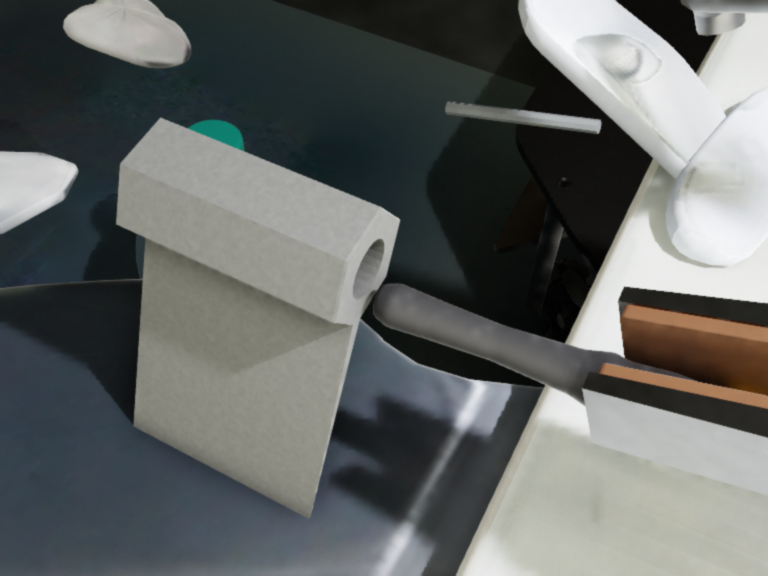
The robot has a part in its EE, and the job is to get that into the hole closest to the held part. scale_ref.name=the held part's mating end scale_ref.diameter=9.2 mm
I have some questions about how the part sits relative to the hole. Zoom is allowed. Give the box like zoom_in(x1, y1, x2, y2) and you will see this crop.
zoom_in(350, 190, 600, 440)
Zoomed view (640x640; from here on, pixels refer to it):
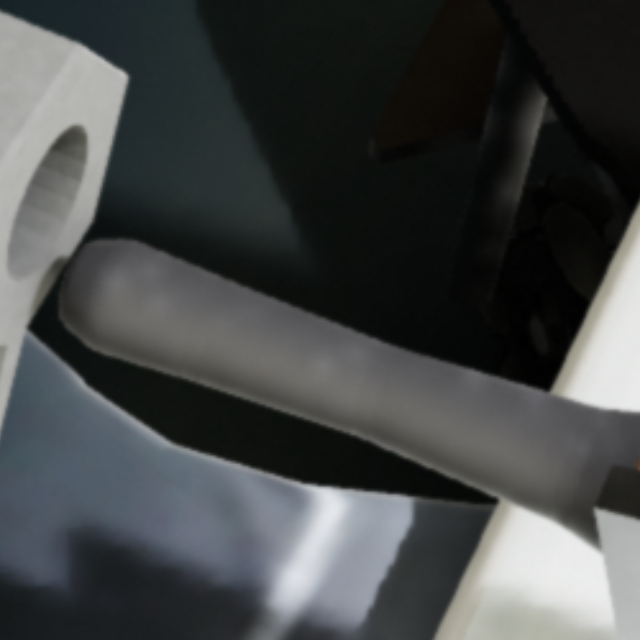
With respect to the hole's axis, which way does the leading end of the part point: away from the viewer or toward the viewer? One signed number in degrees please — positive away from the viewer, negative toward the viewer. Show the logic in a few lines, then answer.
If it were straight, the part would be seen about 74° from end-on
It's seen about 71° from end-on
Its rear end leans 74 - 71 = 3° toward the viewer, so its leading end points away from the viewer
Answer: 3
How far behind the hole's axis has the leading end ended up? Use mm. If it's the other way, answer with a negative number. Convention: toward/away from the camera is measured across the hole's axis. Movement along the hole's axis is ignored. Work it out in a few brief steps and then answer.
Leading end at (67, 278), hole at (48, 203)
Gap along the axis ≈ 1.7 mm
Pushed straight in, it lands at (49, 270)
Its miss has a component of 27.4 px away from the viewer
Scale that way ≈ 3.67 px/mm
Offset = 27.4 / 3.67 = 7.5 mm
Answer: 7.5
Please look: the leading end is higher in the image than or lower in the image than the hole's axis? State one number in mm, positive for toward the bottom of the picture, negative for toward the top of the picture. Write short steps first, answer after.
Leading end at (67, 278), hole at (48, 203)
Gap along the axis ≈ 1.7 mm
Pushed straight in, it lands at (49, 270)
Its miss has a component of 60.5 px toward the bottom of the picture
Scale that way ≈ 12.74 px/mm
Offset = 60.5 / 12.74 = 4.7 mm
Answer: 4.7
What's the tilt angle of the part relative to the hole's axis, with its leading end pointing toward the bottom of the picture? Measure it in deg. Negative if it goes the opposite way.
3
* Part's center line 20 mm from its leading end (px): (298, 362)
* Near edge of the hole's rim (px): (24, 192)
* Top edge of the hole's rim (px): (82, 125)
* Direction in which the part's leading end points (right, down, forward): [-0.89, -0.32, 0.32]
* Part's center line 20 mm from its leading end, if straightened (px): (294, 377)
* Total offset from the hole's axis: 8.9 mm
